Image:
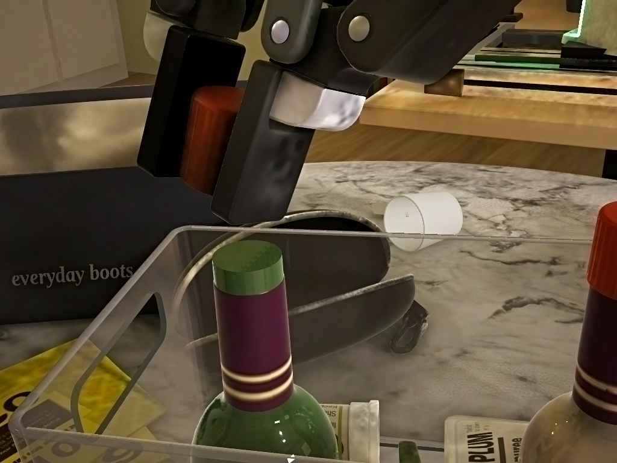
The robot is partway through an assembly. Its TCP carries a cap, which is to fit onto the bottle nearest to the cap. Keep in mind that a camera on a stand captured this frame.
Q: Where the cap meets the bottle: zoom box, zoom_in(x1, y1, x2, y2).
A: zoom_in(80, 80, 450, 450)
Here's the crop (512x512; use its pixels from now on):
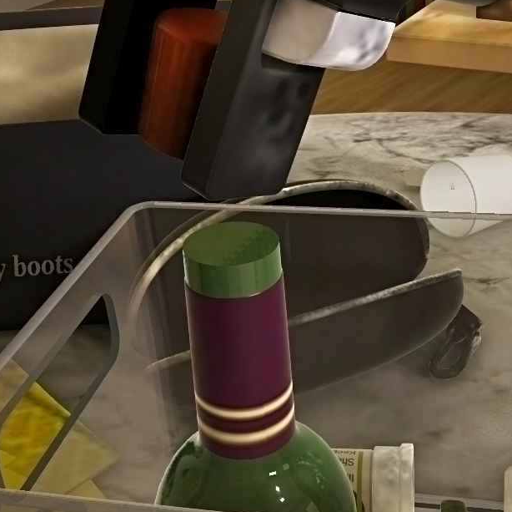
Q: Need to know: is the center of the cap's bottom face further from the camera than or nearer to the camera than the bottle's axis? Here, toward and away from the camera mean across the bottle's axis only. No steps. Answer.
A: Nearer
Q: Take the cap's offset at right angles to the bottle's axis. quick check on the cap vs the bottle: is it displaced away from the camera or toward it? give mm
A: toward the camera, 11.3 mm
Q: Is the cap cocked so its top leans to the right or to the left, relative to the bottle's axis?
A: Right
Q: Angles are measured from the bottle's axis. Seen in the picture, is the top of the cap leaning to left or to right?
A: right
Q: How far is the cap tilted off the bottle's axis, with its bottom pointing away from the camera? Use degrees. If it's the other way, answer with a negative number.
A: 3
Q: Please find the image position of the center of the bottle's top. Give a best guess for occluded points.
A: (230, 242)
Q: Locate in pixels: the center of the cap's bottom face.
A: (201, 139)
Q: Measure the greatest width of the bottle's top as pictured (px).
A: 97
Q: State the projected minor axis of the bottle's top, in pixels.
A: 44
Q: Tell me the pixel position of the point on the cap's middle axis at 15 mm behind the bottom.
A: (215, 63)
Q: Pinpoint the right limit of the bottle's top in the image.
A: (279, 237)
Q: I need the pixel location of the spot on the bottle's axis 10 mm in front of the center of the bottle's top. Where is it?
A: (227, 199)
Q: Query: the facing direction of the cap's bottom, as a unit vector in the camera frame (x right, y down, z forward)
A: [-0.22, 0.88, 0.43]
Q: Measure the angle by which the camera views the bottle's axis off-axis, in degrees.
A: 63
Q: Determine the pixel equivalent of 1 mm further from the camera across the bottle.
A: 2.1
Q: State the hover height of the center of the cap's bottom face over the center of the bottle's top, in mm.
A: 27.8
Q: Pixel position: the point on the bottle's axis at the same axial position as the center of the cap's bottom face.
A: (219, 117)
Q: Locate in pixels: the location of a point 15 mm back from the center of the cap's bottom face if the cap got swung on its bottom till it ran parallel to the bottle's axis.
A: (193, 61)
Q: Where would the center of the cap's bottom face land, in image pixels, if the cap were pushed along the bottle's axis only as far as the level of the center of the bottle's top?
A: (214, 269)
